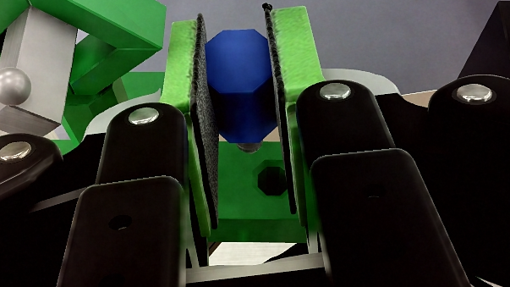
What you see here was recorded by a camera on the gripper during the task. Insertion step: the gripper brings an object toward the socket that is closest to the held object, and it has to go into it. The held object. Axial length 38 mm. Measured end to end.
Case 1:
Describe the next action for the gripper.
Tilt the object's tail end 3° right, pivoting on its lower end. Move the object 6.3 mm right. Then push it straight in.

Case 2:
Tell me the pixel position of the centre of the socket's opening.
[273, 178]

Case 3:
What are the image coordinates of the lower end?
[250, 147]

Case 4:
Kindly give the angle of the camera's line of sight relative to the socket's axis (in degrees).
24

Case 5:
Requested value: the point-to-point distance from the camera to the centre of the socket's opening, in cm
17.8 cm

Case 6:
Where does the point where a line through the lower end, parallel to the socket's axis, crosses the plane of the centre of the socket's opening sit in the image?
[251, 180]

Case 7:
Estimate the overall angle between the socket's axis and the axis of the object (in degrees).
3
